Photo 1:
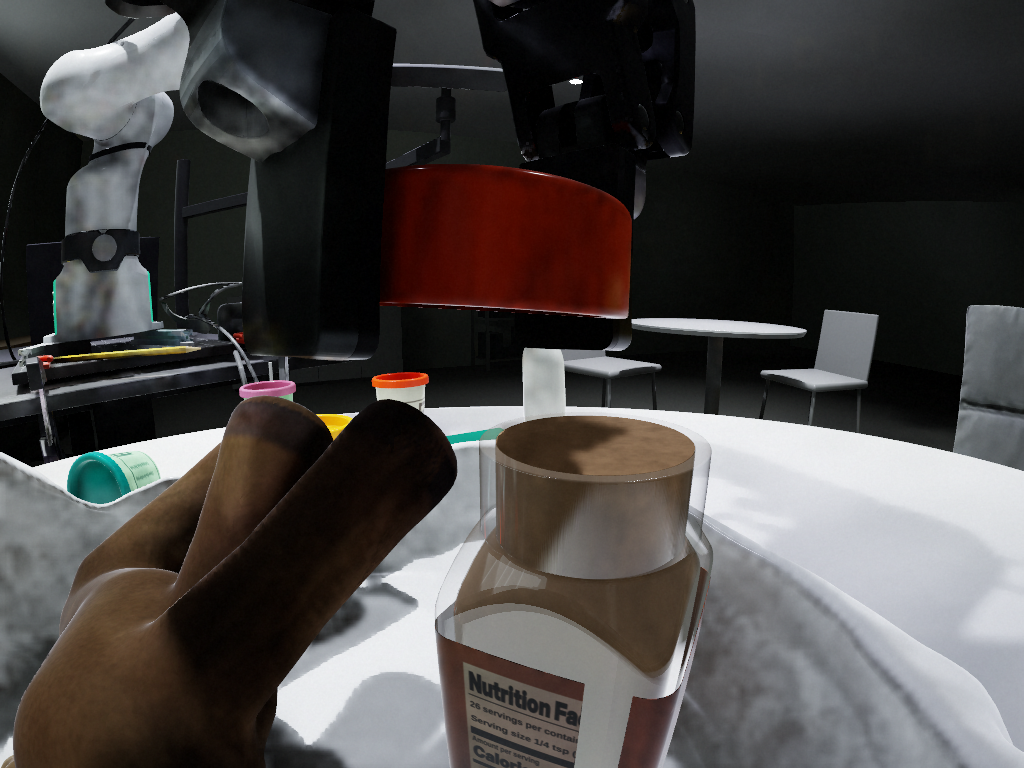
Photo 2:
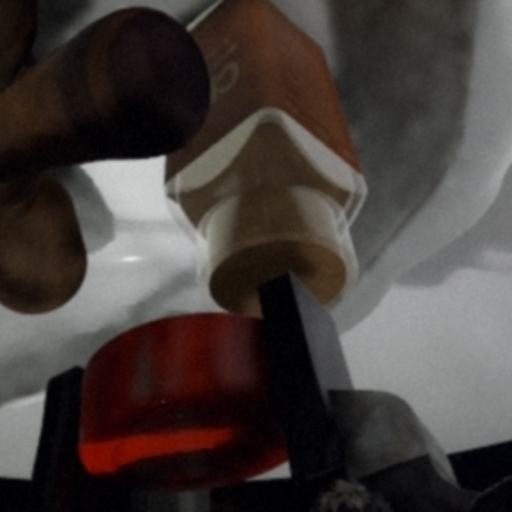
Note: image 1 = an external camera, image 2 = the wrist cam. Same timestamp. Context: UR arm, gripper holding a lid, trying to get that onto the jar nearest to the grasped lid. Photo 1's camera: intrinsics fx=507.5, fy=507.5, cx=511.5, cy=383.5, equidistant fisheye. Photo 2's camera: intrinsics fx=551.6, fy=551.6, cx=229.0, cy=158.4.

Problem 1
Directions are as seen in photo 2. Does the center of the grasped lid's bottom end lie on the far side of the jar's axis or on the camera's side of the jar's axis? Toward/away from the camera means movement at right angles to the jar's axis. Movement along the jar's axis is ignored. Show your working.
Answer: Photo 2: leading end at (193, 373), jar at (278, 284)
Photo 1: leading end at (473, 308), jar at (595, 438)
Let g be the gap along the axis, d the offset away from photo 2's camera, and s the offset to the right in photo 2
s ≈ -19.7 mm
In photo 2 it looks 15.7 mm out along the axis: 0.83 g + 0.55 d + 0.05 s = 15.7
In photo 1 it looks 17.7 mm out along the axis: 0.96 g - 0.25 d + 0.14 s = 17.7
Solving: g = 21.0 mm, d = -1.3 mm
Answer: Camera's side
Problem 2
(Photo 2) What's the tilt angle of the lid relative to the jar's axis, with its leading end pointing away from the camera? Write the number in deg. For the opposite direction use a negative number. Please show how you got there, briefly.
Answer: Leading end at (193, 373)
10 mm back along its center line: (197, 422)
If it were straight, that would be at (193, 423)
The difference has a component of 0.6 px towards the camera
At about 2.12 px/mm, that's 0.6 / 2.12 = 0.3 mm
Its rear end leans asin(0.3 / 10) = 2° that way, so its leading end points away from the camera
Answer: 2
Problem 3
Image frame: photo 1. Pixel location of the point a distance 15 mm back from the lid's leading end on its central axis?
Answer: (480, 206)
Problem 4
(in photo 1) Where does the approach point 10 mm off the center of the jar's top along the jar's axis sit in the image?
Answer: (597, 377)
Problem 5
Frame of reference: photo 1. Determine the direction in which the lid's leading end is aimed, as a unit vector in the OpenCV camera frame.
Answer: [-0.06, 0.99, 0.13]
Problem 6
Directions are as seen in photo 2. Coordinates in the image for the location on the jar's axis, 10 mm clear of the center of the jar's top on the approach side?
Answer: (282, 322)
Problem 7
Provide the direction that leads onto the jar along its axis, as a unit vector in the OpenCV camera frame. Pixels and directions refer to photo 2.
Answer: [-0.04, -0.69, 0.73]
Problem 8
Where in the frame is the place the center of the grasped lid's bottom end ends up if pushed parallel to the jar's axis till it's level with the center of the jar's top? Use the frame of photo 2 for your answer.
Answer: (193, 285)
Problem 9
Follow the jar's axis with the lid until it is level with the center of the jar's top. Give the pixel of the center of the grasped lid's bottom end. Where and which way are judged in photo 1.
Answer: (475, 449)
